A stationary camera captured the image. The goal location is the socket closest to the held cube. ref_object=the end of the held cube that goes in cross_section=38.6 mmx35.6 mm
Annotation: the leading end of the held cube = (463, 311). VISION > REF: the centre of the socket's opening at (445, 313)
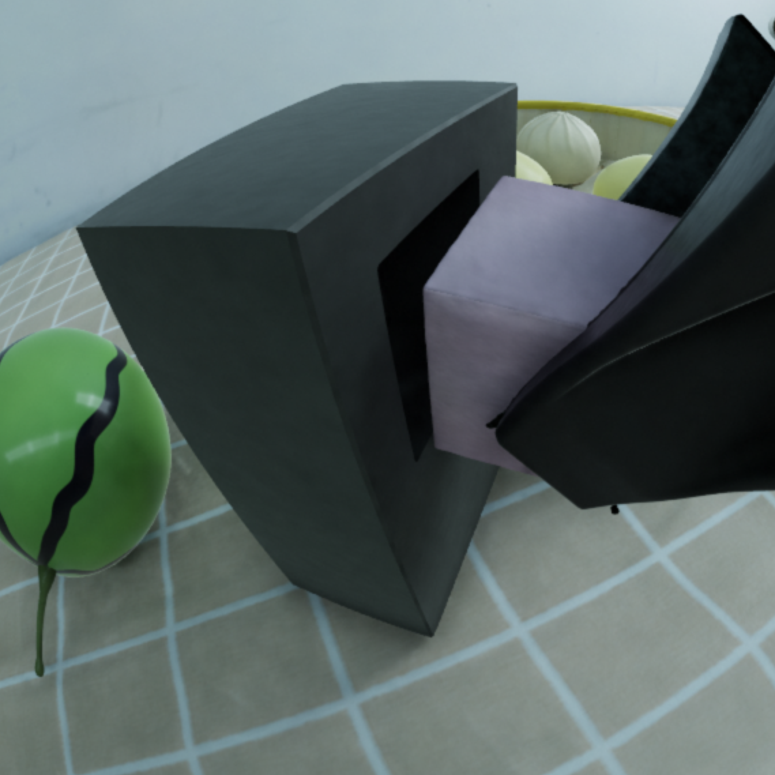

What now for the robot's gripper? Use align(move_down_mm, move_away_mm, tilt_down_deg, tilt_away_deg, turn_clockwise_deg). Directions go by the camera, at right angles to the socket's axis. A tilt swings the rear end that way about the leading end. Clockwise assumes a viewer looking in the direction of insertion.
align(0.8, -3.0, -3, -3, 5)
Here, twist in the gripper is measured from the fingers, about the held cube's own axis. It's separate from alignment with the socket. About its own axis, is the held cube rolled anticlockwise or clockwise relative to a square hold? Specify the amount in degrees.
8° anticlockwise
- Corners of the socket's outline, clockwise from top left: (376, 266), (479, 167), (483, 338), (416, 466)
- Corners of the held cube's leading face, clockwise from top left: (498, 172), (491, 326), (433, 451), (414, 286)
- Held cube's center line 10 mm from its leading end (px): (517, 324)
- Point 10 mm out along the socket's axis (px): (500, 322)
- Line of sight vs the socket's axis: 69°
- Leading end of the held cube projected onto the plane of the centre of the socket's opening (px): (451, 309)
